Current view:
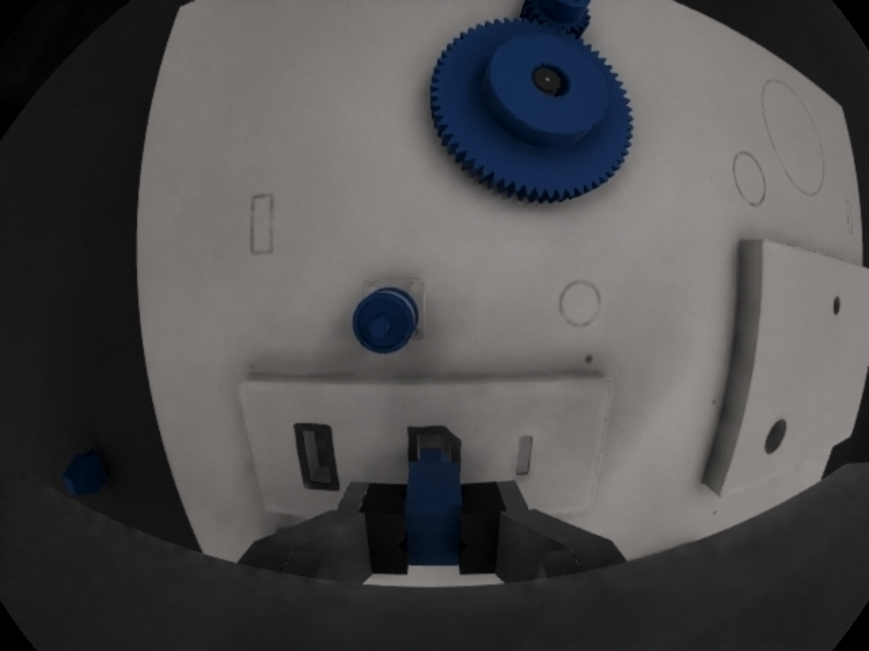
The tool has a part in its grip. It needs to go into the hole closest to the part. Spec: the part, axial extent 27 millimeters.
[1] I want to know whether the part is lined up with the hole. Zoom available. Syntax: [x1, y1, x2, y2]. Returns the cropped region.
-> [350, 390, 520, 560]
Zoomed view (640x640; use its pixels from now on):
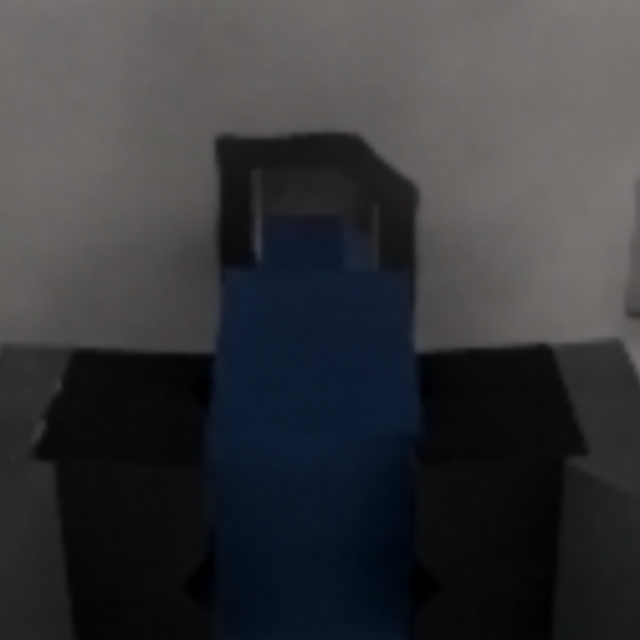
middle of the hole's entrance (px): [317, 267]
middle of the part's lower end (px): [314, 305]
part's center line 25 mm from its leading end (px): [314, 537]
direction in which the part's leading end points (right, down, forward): [0.00, -0.22, 0.98]
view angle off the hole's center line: 31°
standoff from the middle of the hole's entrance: 6 mm
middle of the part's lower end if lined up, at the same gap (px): [317, 304]
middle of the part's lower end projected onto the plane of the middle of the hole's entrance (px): [314, 268]
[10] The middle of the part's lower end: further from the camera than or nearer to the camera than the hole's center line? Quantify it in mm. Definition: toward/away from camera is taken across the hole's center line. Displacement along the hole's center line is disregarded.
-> 0 mm
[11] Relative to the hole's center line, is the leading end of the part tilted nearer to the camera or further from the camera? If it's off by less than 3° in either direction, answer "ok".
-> nearer
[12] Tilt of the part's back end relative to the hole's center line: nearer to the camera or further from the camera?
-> further
